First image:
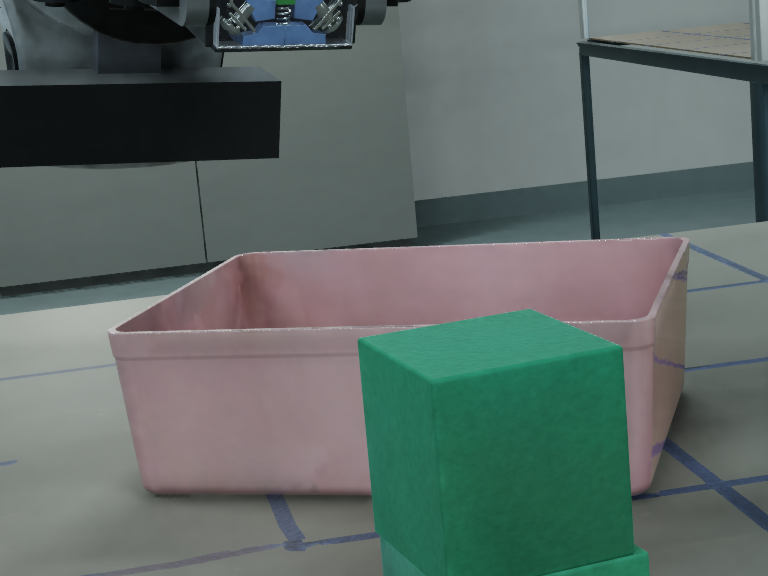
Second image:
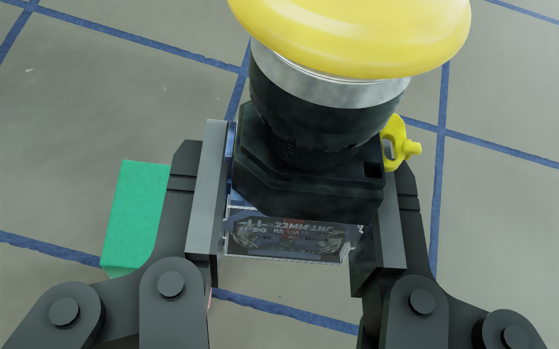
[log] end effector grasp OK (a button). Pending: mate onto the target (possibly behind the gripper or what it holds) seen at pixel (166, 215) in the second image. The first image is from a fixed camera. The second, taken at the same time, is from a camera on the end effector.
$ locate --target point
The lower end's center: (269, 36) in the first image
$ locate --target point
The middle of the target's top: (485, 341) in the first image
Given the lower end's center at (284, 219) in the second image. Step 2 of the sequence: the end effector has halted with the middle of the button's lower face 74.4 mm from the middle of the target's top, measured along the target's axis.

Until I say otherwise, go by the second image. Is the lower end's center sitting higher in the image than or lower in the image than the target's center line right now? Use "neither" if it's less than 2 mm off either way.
lower
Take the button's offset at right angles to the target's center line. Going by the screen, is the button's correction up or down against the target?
The correction is up on the screen.
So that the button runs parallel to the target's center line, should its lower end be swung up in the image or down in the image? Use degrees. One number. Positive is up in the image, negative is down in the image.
+13
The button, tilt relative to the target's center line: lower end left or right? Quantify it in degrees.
4° right
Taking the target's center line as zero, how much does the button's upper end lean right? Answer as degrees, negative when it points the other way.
-4
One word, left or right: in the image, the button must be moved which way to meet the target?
left
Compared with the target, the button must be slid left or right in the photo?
Left
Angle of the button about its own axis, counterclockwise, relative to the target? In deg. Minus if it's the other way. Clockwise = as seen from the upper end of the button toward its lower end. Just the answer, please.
-1
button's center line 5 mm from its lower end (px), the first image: (269, 15)
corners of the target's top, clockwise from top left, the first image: (355, 337), (531, 307), (625, 345), (430, 380)
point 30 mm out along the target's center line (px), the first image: (475, 215)
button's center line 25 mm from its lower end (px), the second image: (298, 166)
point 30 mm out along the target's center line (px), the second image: (162, 191)
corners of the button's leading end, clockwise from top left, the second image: (227, 176), (342, 187), (347, 267), (217, 257)
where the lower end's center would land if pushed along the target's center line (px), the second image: (250, 269)
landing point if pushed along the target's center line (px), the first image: (300, 351)
